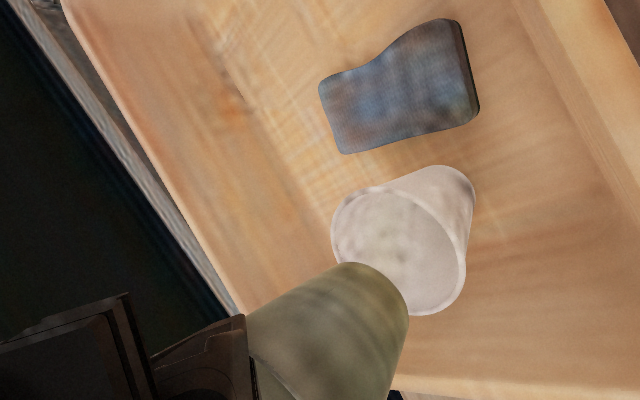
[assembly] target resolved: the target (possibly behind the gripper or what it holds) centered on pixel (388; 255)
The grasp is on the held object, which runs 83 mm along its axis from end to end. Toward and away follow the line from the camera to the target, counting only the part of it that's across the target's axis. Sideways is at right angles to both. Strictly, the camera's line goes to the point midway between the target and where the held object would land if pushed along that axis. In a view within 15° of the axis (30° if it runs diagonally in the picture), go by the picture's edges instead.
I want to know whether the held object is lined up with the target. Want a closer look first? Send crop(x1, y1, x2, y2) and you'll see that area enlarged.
crop(180, 40, 540, 400)
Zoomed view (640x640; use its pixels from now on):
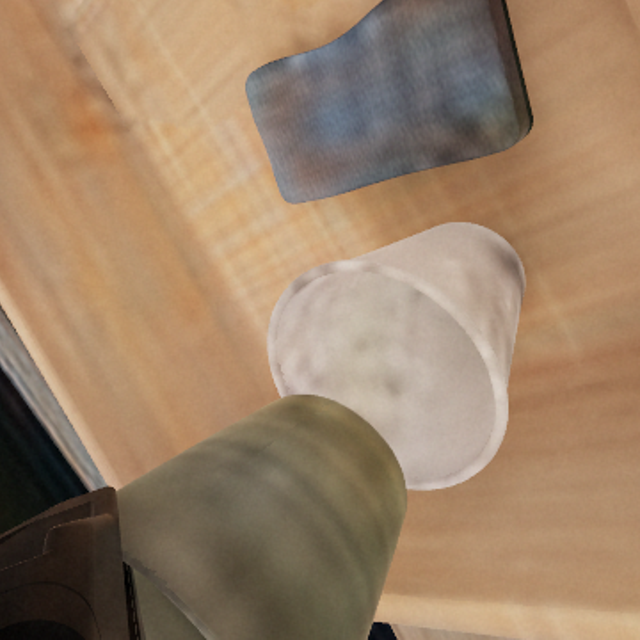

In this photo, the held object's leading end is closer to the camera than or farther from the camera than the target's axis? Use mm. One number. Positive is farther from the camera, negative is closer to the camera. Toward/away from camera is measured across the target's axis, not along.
+14.3

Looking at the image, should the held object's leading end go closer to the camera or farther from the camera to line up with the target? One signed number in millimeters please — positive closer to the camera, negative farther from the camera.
+14.3

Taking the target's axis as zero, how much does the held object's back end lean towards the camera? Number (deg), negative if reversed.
+3

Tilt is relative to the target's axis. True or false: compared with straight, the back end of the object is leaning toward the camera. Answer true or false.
true

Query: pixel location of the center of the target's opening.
(369, 382)

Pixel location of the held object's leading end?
(329, 465)

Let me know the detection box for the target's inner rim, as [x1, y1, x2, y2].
[273, 271, 494, 483]

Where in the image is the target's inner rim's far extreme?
(319, 442)

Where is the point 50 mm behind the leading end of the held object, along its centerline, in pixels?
(236, 577)

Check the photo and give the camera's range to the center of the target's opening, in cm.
19.9 cm

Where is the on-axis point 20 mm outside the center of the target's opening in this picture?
(341, 413)

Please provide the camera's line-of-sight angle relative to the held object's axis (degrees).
47°

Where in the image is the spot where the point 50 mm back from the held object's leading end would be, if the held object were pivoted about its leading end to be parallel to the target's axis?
(232, 581)

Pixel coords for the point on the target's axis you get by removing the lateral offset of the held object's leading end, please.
(330, 425)

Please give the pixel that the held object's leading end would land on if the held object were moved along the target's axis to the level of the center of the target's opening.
(367, 419)
